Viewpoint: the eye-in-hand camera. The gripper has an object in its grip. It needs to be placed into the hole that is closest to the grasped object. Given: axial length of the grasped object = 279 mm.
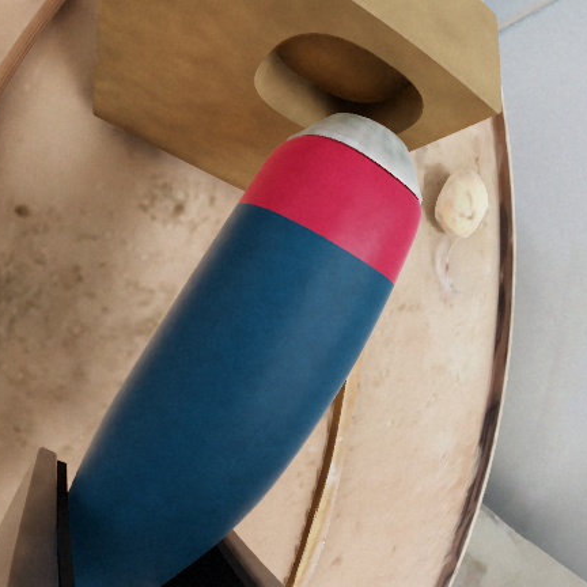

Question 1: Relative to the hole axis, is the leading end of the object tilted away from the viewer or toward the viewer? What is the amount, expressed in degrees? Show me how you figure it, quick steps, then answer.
If it were straight, the object would be seen about 59° from end-on
It's seen about 65° from end-on
Its tail end leans 65 - 59 = 6° away from the viewer, so its leading end points toward the viewer
=> Toward, 6°
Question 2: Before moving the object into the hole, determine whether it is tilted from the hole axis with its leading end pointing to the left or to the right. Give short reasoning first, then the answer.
Leading end at [369, 136]
50 mm back along its center line: [243, 364]
If it were straight, that would be at [292, 391]
The difference has a component of 56.2 px to the left
At about 5.76 px/mm, that's 56.2 / 5.76 = 9.8 mm
Its tail end leans asin(9.8 / 50) = 11° that way, so its leading end points to the right
=> Right
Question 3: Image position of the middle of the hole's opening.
[335, 97]
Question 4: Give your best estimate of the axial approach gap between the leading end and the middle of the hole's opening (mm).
7.0 mm
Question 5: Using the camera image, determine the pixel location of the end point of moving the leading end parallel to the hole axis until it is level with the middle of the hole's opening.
[375, 108]
